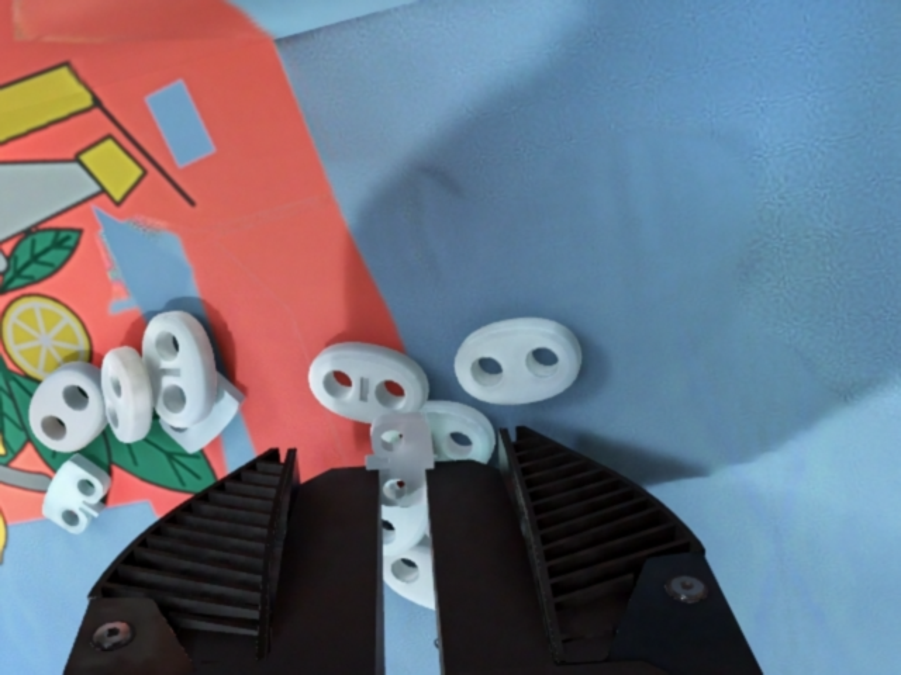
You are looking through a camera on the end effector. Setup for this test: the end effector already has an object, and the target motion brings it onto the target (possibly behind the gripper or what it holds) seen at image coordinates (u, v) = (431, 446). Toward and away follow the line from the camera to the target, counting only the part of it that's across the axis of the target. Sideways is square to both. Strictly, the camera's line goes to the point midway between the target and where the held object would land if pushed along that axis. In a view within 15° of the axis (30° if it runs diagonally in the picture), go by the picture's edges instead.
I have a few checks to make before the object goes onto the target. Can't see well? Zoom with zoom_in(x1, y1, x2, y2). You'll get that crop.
zoom_in(260, 300, 560, 600)
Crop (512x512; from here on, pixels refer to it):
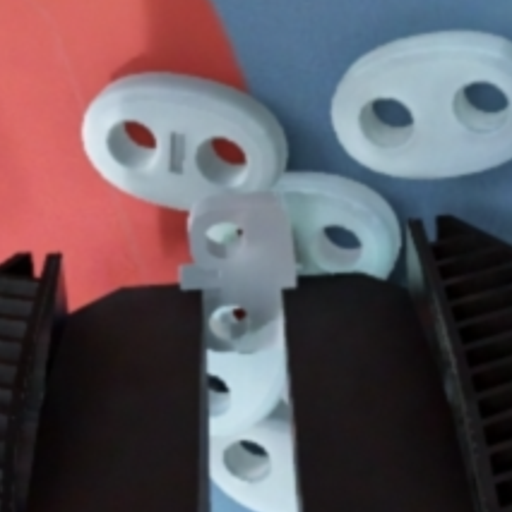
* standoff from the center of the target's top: 5 mm
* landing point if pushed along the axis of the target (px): [249, 245]
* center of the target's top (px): [291, 249]
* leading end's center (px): [237, 265]
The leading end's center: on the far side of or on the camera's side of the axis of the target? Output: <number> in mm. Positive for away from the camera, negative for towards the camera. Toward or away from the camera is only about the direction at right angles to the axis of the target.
2
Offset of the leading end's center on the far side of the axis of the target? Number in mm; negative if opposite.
2
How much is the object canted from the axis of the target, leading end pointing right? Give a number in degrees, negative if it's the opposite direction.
-17
